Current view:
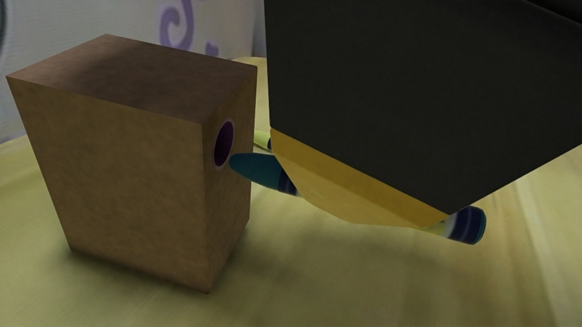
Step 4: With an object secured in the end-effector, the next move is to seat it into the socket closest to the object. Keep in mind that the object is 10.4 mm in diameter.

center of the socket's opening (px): (224, 144)
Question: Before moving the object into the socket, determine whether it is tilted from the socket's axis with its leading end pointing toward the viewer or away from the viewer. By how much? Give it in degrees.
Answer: away, 1°
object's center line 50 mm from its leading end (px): (396, 205)
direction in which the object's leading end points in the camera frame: [-0.95, -0.25, 0.18]
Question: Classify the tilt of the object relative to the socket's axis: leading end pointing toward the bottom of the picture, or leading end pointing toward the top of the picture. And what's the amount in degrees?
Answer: 0°
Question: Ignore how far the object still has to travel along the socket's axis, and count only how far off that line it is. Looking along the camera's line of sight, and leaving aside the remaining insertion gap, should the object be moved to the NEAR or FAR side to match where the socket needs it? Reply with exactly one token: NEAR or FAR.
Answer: NEAR
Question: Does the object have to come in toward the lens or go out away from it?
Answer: in
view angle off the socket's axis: 70°
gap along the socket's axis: 2.7 mm
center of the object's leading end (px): (230, 160)
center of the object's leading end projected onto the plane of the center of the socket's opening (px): (222, 158)
